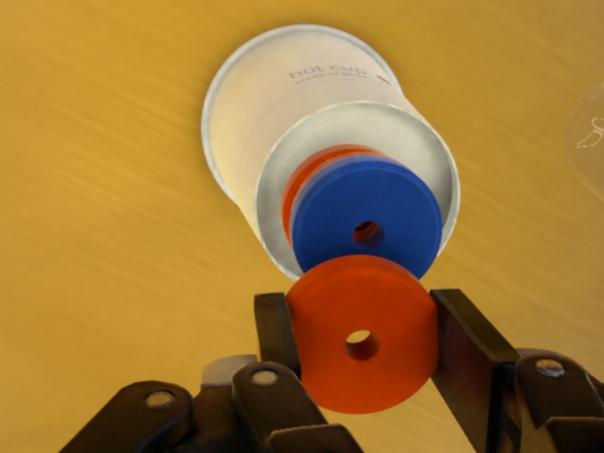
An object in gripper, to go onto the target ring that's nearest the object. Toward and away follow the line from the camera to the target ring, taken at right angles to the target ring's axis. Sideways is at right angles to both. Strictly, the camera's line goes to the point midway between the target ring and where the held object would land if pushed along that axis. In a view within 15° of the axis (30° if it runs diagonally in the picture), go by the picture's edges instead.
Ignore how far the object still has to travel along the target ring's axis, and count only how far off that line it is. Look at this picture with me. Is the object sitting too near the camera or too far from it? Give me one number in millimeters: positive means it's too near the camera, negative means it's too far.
-13.4 mm

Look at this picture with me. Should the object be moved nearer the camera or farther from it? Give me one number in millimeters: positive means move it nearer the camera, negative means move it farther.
+13.4 mm

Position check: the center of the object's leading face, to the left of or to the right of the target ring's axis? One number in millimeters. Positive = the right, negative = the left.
-13.5
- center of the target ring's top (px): [369, 236]
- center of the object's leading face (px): [353, 325]
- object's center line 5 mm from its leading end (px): [357, 335]
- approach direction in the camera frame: [-0.01, -0.29, 0.96]
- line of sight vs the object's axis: 29.4 deg
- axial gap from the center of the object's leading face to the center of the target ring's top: 11.7 mm
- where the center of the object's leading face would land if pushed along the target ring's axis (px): [344, 304]
